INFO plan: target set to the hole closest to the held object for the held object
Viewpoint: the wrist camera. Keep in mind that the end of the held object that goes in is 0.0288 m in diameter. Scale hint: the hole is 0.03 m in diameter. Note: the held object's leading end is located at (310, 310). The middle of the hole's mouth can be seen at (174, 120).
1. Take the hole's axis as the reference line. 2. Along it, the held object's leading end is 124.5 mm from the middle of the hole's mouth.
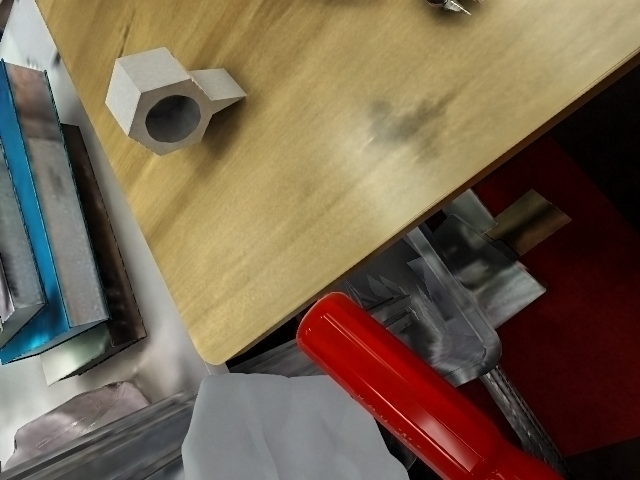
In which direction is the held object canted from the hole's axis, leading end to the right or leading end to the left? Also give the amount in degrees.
Left, 11.9°
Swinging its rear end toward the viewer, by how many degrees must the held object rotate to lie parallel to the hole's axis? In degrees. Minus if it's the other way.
2.6
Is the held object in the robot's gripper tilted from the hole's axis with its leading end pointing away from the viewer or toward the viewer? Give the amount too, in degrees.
Toward, 2.6°
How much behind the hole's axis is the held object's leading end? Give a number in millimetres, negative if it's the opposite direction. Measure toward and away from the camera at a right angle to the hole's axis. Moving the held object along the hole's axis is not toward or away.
1
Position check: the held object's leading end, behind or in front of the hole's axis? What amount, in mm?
Behind, 1 mm
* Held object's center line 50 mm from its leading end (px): (407, 395)
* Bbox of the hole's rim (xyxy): [145, 94, 200, 142]
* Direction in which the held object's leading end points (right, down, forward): [-0.75, -0.61, 0.25]
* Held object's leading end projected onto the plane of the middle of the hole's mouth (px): (172, 122)
